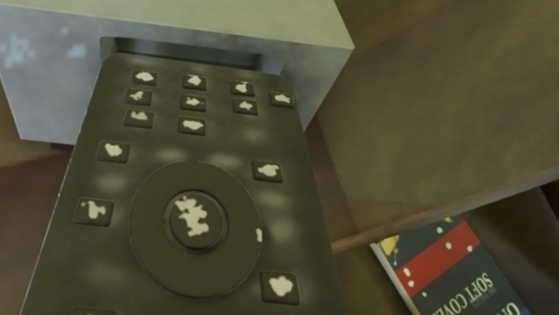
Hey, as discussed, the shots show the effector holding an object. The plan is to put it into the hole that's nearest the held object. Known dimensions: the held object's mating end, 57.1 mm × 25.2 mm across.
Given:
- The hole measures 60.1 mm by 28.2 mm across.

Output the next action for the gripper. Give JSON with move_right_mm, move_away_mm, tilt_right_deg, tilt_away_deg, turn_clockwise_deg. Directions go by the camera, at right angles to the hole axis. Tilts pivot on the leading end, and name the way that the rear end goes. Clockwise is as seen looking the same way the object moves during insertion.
{"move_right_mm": -1.8, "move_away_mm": 2.4, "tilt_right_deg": 0, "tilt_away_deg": 1, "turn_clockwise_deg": -1}
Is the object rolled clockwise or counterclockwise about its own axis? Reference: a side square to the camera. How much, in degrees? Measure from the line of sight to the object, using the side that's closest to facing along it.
7° clockwise
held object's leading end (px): (193, 87)
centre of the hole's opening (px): (188, 76)
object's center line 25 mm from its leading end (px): (191, 154)
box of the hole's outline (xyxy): [99, 33, 287, 111]
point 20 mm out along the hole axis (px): (186, 123)
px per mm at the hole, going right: 2.9
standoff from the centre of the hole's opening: 7.4 mm
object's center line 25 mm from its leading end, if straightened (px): (191, 155)
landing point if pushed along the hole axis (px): (194, 71)
